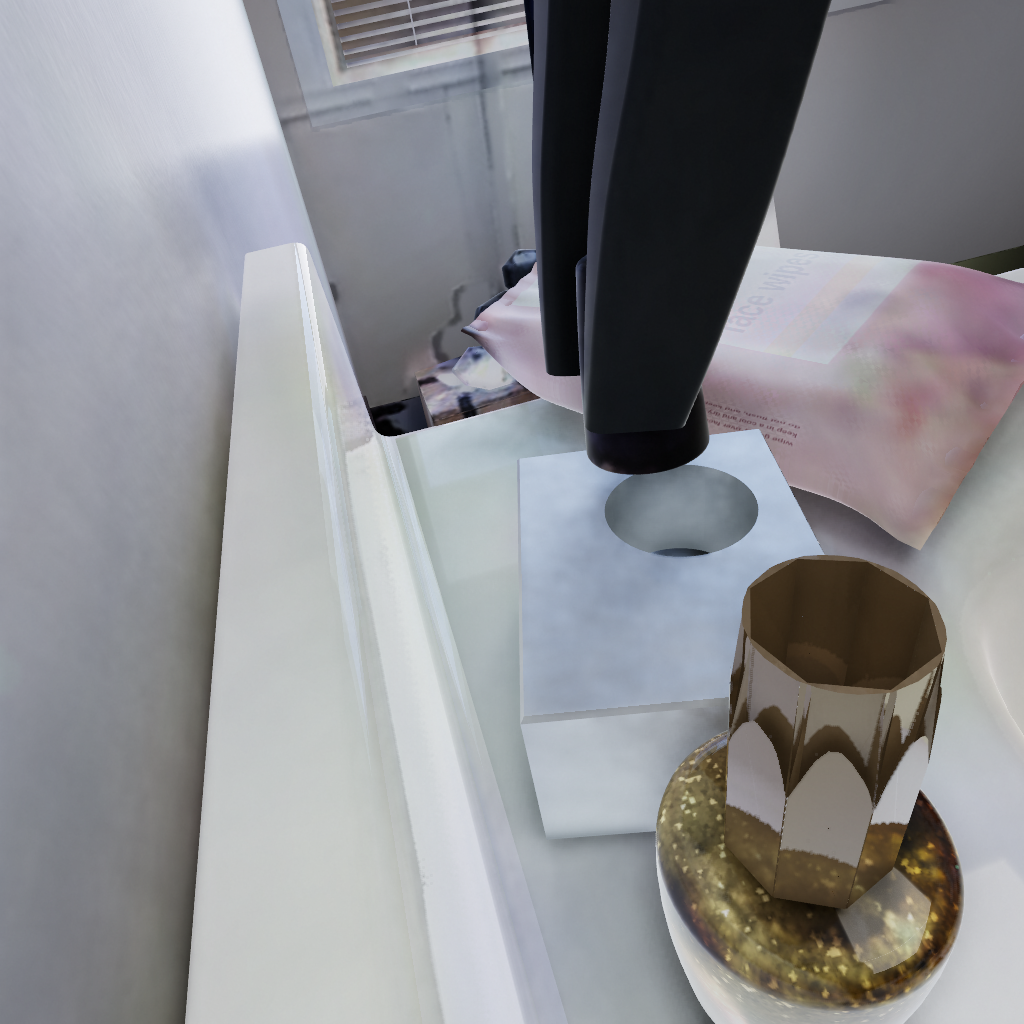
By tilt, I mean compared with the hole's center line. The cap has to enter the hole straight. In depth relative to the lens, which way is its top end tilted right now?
Away from the lens
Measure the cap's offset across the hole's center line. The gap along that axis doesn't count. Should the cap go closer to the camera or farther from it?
Closer
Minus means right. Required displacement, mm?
-5.6 mm
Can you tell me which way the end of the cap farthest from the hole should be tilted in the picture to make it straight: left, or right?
Right
